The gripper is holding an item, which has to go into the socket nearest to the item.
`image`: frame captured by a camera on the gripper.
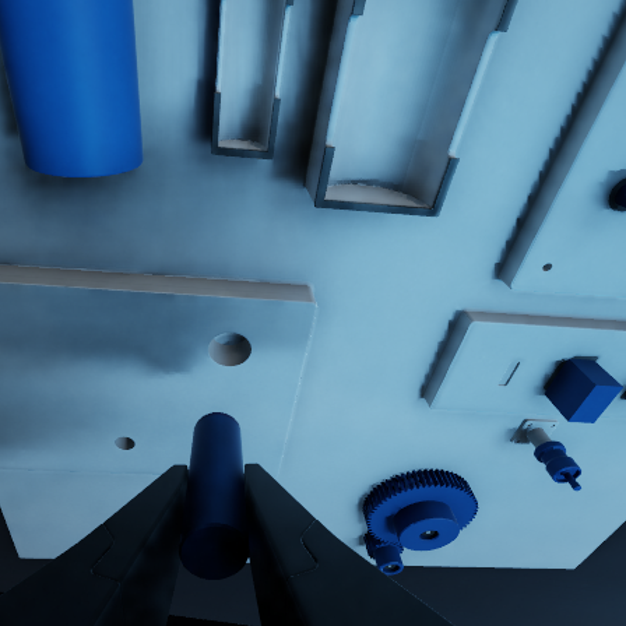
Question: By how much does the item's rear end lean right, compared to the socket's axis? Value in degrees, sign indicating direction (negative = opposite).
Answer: +0.2

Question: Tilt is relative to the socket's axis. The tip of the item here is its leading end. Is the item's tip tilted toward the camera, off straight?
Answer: No.

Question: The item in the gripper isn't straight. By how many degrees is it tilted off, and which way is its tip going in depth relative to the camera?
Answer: 17.8°, tip away from the camera

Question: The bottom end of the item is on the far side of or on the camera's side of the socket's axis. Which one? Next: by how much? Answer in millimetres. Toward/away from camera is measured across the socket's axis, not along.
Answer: far side, 7 mm

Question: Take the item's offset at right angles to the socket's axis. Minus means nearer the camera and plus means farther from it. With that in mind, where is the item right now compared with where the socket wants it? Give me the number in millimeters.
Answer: +7 mm
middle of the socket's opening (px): (229, 350)
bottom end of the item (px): (217, 432)
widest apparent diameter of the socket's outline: 43 px
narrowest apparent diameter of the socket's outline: 33 px
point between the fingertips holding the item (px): (221, 474)
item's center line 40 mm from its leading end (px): (215, 523)
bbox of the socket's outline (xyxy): [208, 333, 251, 366]
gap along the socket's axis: 35 mm
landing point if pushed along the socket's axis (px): (218, 362)
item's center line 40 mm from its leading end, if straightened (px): (214, 557)
